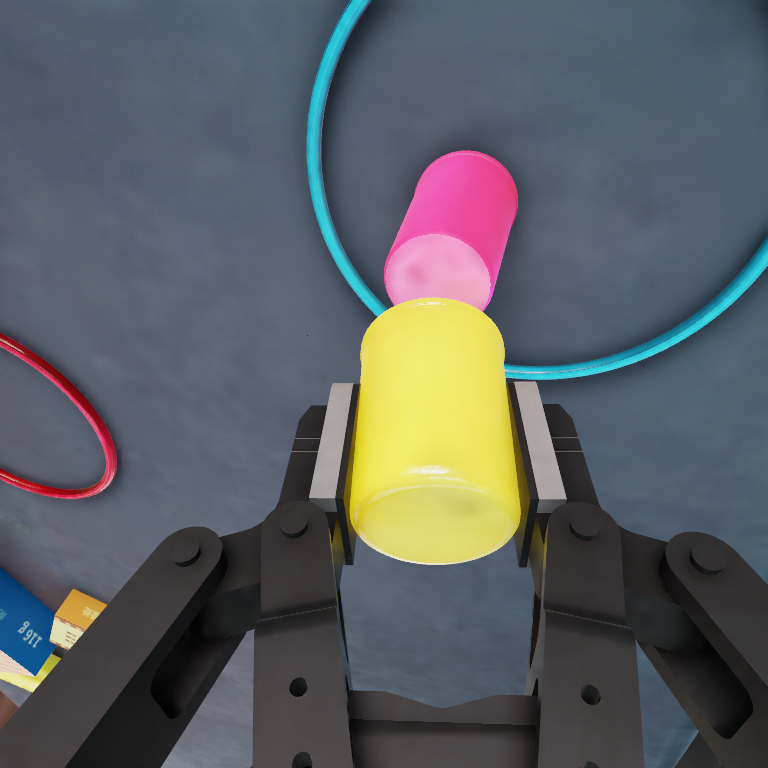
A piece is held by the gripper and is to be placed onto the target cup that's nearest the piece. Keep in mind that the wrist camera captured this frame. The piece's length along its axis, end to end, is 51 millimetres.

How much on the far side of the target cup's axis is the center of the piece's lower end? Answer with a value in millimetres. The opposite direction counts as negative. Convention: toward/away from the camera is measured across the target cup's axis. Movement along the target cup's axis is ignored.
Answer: 16.4
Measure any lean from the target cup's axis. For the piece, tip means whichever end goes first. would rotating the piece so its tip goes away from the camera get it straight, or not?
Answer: yes
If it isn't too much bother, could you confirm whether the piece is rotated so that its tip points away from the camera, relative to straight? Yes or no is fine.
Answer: No
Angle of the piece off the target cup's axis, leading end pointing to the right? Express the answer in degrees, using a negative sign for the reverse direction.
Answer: -12
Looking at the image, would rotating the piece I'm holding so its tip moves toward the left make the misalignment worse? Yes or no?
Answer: Yes
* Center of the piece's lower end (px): (431, 354)
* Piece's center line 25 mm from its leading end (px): (432, 427)
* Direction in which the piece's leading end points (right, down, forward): [0.05, -0.71, 0.70]
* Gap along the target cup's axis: 6.3 mm
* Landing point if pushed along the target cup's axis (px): (435, 341)
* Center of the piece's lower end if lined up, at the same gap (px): (431, 298)
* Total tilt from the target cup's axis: 13°
